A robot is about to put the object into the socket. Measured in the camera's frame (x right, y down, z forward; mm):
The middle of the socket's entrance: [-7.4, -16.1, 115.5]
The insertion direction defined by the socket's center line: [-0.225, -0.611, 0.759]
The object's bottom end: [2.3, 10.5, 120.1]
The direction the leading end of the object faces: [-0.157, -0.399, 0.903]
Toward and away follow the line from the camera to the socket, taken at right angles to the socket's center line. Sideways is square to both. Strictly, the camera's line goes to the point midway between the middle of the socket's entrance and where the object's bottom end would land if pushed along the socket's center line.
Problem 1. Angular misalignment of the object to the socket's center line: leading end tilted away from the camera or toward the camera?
Away

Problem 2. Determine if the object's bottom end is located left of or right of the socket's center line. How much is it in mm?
Right, 0.4 mm

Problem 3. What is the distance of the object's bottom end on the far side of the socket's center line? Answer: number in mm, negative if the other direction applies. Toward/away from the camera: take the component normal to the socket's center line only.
24.5
